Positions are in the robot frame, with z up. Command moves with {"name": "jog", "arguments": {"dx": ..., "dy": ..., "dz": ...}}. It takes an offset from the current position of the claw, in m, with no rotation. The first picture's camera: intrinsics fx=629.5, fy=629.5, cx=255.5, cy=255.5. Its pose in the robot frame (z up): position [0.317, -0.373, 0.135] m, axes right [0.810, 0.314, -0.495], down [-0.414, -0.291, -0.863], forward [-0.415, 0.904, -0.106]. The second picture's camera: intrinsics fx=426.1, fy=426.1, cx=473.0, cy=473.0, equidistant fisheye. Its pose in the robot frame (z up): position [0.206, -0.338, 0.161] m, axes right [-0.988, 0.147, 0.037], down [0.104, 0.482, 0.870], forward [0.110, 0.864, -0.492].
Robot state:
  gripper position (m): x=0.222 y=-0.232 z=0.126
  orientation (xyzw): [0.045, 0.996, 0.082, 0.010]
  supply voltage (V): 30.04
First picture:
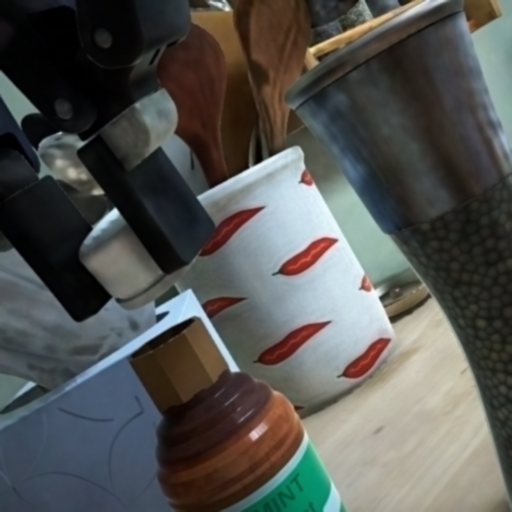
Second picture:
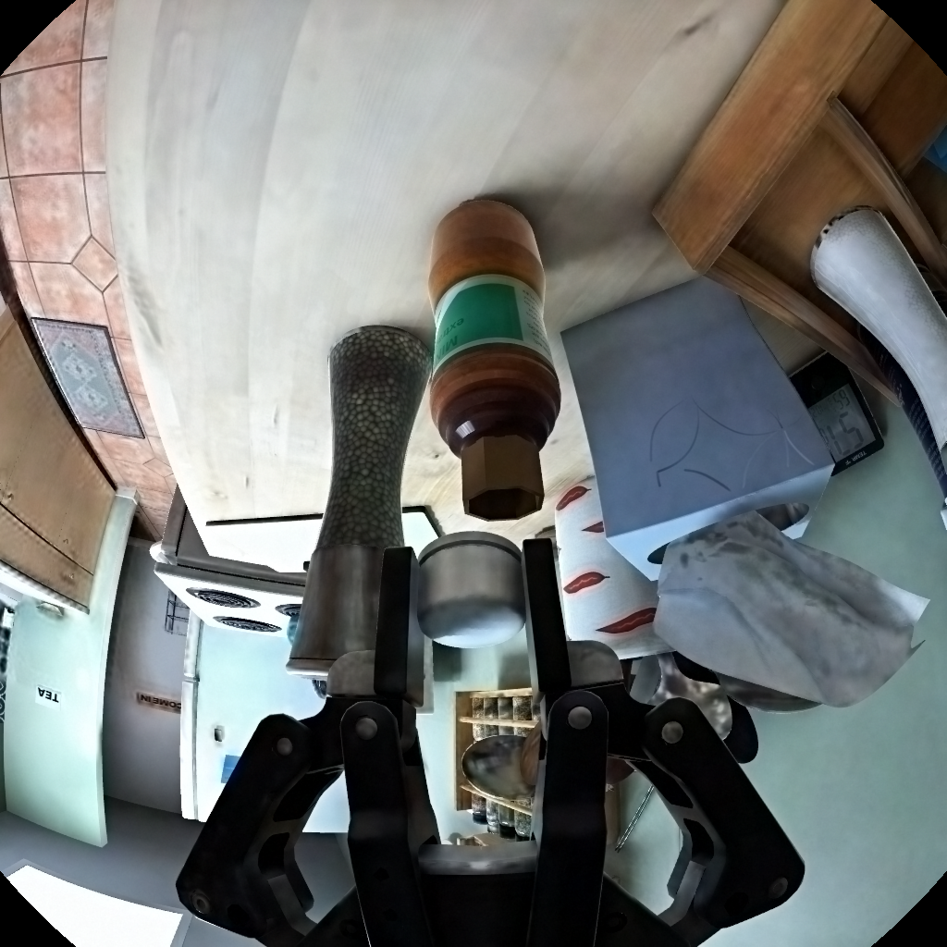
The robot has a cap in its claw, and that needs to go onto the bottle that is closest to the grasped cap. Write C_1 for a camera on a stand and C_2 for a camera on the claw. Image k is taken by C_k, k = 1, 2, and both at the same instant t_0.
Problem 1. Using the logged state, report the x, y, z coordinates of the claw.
x=0.222 y=-0.232 z=0.126
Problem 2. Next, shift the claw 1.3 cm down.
{"name": "jog", "arguments": {"dx": 0.000, "dy": 0.000, "dz": -0.013}}
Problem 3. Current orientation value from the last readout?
[0.045, 0.996, 0.082, 0.010]
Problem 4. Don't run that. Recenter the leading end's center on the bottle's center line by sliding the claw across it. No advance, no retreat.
{"name": "jog", "arguments": {"dx": -0.010, "dy": -0.002, "dz": 0.000}}
